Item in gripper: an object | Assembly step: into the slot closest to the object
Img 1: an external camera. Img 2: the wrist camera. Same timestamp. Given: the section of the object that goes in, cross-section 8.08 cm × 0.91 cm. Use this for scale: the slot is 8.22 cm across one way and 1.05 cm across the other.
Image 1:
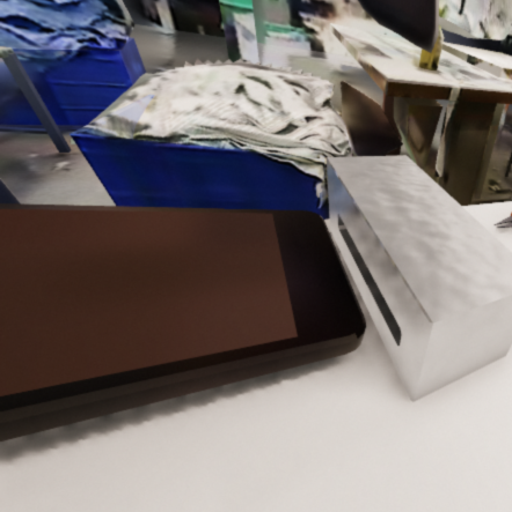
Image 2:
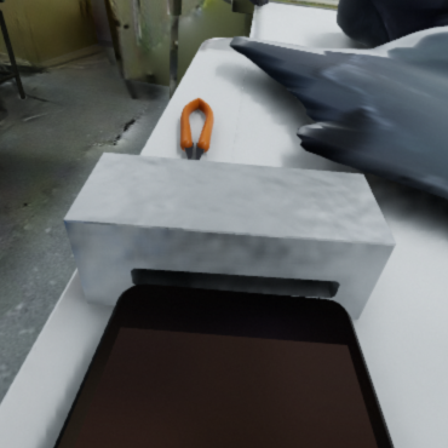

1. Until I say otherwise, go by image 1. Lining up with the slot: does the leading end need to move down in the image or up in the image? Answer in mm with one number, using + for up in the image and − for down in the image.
-3
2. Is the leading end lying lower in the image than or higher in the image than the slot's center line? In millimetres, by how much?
Higher, 3 mm
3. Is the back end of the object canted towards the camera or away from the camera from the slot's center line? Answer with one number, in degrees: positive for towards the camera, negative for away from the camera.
5.1
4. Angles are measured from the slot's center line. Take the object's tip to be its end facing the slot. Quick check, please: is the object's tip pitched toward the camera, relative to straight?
No
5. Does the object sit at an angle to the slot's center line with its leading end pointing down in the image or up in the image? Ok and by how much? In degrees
Down, 7.4°
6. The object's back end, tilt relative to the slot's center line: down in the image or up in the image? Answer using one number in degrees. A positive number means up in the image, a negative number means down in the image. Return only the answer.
7.4
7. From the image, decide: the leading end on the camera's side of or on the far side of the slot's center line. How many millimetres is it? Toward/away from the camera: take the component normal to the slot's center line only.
Camera's side, 2 mm
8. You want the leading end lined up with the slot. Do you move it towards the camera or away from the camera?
Away
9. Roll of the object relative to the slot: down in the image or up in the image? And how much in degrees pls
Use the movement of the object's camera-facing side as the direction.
Down, 0.3°
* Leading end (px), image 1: [340, 266]
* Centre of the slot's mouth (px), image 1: [363, 268]
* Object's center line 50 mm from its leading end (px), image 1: [185, 279]
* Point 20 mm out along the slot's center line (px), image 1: [315, 279]
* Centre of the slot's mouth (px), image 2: [236, 283]
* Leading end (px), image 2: [236, 297]
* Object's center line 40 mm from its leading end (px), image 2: [232, 399]
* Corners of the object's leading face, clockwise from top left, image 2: [135, 280], [336, 296], [331, 314], [136, 298]
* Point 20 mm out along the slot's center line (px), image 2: [235, 327]
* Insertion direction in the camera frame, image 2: [0.00, -0.64, 0.77]
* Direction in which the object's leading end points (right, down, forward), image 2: [0.01, -0.51, 0.86]
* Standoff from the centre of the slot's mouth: 10 mm
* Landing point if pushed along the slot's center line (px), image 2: [236, 277]
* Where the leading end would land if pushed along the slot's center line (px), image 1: [363, 262]
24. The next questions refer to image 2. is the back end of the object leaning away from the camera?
no
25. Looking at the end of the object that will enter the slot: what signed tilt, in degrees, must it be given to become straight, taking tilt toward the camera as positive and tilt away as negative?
8.9°
